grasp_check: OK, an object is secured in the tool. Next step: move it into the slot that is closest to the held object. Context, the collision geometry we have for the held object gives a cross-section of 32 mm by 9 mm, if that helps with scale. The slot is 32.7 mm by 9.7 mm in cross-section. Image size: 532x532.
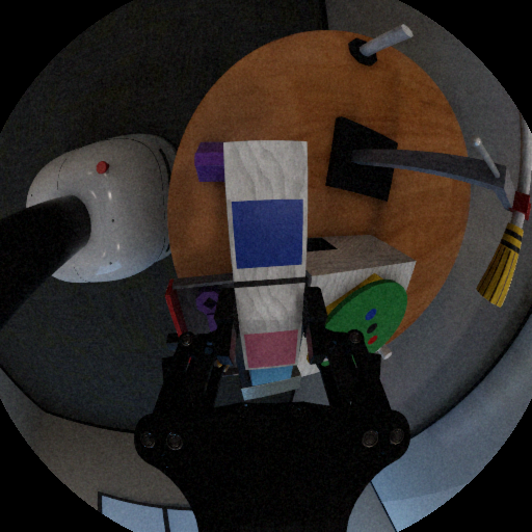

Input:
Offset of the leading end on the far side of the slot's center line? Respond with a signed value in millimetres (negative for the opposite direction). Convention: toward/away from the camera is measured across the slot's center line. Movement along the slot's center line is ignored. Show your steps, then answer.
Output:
Leading end at [271, 362], slot at [267, 371]
Gap along the axis ≈ 41.2 mm
Pushed straight in, it lands at [271, 392]
Its miss has a component of 20.8 px to the near side
Scale that way ≈ 1.03 px/mm
Offset = 20.8 / 1.03 = 20.2 mm
=> -20.2

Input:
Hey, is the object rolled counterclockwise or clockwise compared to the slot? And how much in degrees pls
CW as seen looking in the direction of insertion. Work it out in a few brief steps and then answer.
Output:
Across its leading end, its midline runs from [245, 364] to [296, 359]
Matched to the slot, that would run from [245, 367] to [295, 357]
So it's rolled about 8° clockwise
=> 8° clockwise

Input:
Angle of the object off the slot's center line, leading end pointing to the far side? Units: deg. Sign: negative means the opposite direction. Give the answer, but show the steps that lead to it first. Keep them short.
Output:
Leading end at [271, 362]
50 mm back along its center line: [269, 294]
If it were straight, that would be at [270, 299]
The difference has a component of 4.8 px to the far side
At about 1.25 px/mm, that's 4.8 / 1.25 = 3.8 mm
Its back end leans asin(3.8 / 50) = 4° that way, so its leading end points to the near side
=> -4

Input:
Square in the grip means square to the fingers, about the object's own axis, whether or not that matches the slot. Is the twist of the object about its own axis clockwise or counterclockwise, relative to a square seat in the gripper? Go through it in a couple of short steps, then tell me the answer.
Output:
Across its leading end, its midline runs from [245, 364] to [296, 359]
Square in the fingers, that would run from [245, 362] to [297, 361]
So it's rolled about 6° counterclockwise
=> Counterclockwise
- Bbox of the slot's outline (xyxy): [246, 363, 287, 380]
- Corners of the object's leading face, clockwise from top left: [245, 359], [295, 354], [298, 365], [245, 370]
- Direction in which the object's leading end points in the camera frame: [0.03, 0.92, 0.39]
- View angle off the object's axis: 40°
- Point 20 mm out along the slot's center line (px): [266, 357]
